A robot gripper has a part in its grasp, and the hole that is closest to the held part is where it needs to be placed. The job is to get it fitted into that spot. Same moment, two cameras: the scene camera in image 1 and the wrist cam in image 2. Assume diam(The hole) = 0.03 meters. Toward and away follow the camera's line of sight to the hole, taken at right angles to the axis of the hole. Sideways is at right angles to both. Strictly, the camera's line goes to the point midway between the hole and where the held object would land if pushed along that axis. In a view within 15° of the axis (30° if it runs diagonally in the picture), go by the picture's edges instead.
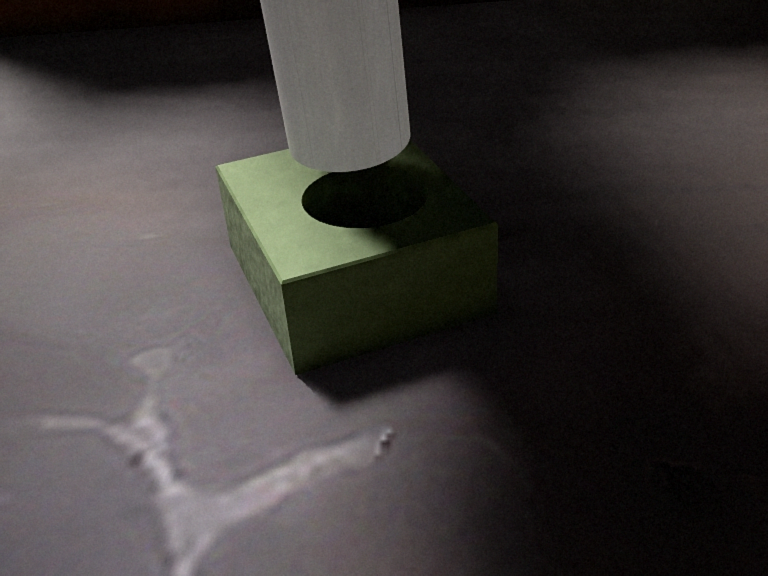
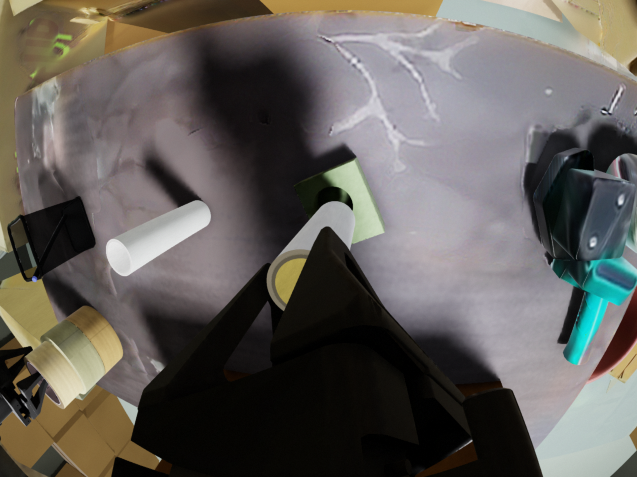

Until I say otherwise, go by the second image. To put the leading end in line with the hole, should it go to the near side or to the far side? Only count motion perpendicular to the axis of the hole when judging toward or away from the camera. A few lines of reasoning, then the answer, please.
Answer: The second image: leading end at (335, 221), hole at (332, 206)
The first image: leading end at (349, 139), hole at (364, 194)
Let g be the gap along the axis, d the offset away from the second image's camera, and s the offset to the right in the second image
s ≈ 6.8 mm
In the second image it looks 8.1 mm out along the axis: 0.28 g + 0.96 d - 0.05 s = 8.1
In the first image it looks 13.4 mm out along the axis: 0.87 g + 0.4 d + 0.27 s = 13.4
Solving: g = 10.7 mm, d = 5.7 mm
Answer: Near side
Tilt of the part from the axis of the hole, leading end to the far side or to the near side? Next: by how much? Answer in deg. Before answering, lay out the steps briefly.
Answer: Leading end at (335, 221)
10 mm back along its center line: (333, 224)
If it were straight, that would be at (333, 225)
The difference has a component of 1.1 px to the near side
At about 1.37 px/mm, that's 1.1 / 1.37 = 0.8 mm
Its rear end leans asin(0.8 / 10) = 5° that way, so its leading end points to the far side
Answer: Far side, 5 deg
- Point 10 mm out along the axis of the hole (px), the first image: (361, 156)
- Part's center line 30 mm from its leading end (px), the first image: (332, 17)
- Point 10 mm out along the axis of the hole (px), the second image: (330, 209)
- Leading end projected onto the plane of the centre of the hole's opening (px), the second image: (337, 217)
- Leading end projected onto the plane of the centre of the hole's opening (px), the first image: (353, 178)
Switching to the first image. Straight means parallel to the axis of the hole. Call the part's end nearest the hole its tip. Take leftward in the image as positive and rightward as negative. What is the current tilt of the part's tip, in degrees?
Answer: -3°
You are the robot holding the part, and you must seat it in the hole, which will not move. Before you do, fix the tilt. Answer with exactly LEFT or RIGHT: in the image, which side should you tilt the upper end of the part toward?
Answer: RIGHT
